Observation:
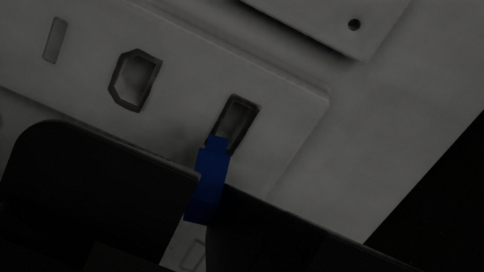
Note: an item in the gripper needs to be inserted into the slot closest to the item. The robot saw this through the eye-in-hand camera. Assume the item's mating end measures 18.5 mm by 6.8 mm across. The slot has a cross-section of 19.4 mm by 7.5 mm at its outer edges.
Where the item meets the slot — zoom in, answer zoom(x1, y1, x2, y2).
zoom(140, 60, 330, 250)
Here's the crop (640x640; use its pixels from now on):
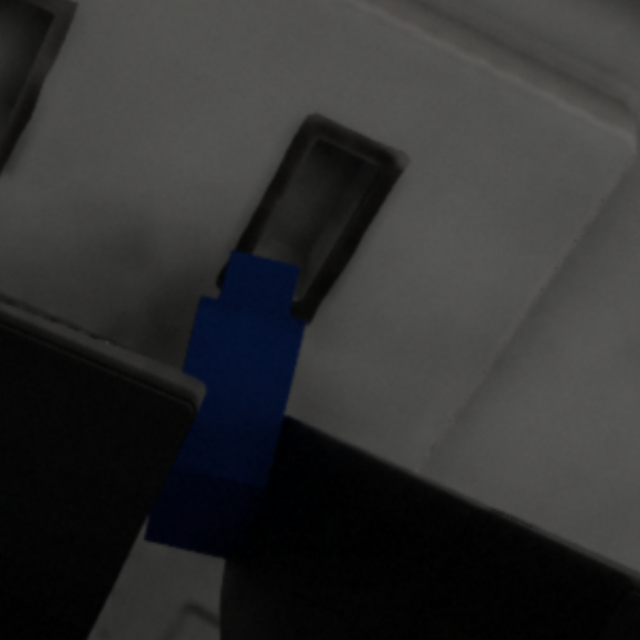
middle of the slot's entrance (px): [308, 224]
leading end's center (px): [248, 330]
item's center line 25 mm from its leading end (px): [206, 505]
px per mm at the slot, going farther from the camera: 8.3
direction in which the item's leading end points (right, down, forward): [0.10, -0.58, 0.81]
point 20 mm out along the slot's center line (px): [290, 334]
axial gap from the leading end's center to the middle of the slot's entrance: 11 mm
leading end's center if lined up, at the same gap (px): [298, 283]
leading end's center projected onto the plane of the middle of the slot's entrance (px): [260, 269]
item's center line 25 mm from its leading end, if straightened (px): [215, 491]
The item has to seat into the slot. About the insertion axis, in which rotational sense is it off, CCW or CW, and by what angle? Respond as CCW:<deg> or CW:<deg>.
CCW:14.0
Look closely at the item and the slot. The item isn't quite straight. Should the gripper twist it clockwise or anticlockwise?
clockwise
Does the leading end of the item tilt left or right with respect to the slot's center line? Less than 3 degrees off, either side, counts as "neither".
neither
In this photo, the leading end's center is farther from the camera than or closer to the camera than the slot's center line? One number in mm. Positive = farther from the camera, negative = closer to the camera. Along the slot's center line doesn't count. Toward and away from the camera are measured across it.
+7
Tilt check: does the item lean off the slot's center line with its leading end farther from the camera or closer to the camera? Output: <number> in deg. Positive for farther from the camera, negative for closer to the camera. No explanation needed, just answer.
-4.1
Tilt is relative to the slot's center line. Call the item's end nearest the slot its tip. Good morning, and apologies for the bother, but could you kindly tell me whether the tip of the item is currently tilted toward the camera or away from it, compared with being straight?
Toward
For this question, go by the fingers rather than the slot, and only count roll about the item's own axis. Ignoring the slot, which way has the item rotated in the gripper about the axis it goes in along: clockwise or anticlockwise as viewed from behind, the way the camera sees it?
anticlockwise
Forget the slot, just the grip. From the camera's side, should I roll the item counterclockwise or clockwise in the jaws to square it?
clockwise
